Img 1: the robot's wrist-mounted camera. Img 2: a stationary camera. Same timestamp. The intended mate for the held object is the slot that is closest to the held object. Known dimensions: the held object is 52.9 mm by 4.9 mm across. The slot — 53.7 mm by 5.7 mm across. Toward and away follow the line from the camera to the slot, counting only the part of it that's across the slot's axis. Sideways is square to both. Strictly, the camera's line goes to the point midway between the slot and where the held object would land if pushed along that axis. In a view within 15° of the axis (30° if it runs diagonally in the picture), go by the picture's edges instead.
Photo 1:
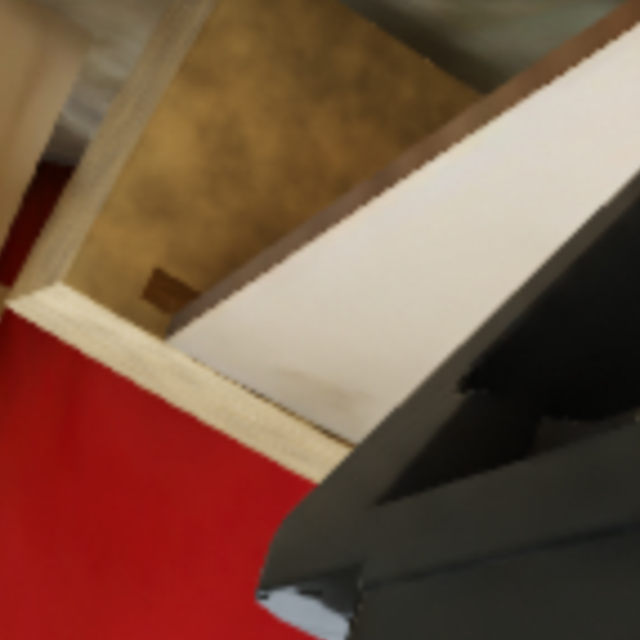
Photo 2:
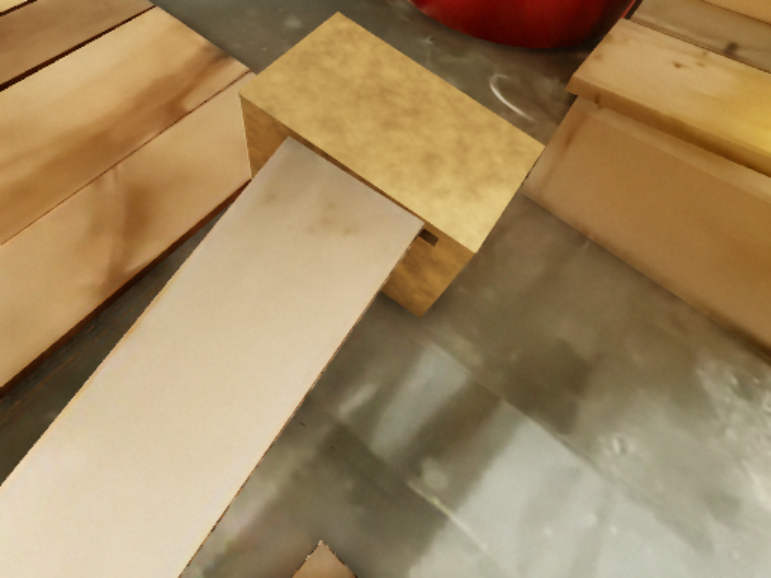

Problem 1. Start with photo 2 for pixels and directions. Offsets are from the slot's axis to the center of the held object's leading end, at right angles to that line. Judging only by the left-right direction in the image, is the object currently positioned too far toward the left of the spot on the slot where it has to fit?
Yes

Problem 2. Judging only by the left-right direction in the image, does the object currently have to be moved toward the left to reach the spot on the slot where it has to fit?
No

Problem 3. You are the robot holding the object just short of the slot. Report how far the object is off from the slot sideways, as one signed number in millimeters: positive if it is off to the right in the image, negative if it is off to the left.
-6.7 mm

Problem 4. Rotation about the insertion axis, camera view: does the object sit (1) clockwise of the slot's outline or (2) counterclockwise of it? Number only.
2

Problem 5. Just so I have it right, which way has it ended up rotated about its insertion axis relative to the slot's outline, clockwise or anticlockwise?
Anticlockwise

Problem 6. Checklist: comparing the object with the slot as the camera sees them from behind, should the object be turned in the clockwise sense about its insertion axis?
Yes

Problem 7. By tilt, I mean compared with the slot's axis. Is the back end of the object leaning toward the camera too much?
No

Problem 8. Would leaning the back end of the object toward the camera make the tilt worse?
No

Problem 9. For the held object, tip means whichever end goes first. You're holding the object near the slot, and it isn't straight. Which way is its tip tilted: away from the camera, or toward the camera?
toward

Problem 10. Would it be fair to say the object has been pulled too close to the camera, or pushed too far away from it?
pulled

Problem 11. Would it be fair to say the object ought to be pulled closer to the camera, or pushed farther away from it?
pushed
